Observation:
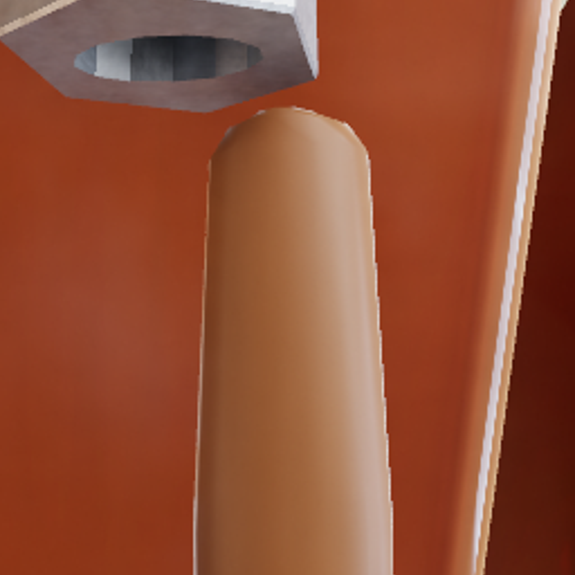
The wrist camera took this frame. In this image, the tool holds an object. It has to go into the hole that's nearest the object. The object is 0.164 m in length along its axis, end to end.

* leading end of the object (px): x=287, y=123
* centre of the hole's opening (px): x=166, y=60
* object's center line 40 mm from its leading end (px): x=290, y=537
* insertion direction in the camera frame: [-0.01, -0.96, 0.29]
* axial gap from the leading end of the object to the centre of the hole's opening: 4.3 mm
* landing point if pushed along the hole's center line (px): x=286, y=84
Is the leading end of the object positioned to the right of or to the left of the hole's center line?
right
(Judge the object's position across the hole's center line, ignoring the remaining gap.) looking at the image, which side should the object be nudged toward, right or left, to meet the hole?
left
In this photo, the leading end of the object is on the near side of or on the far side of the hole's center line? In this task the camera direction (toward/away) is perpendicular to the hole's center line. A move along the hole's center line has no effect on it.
far side
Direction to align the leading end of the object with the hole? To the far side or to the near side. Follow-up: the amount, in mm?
near side, 6.2 mm
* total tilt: 0°
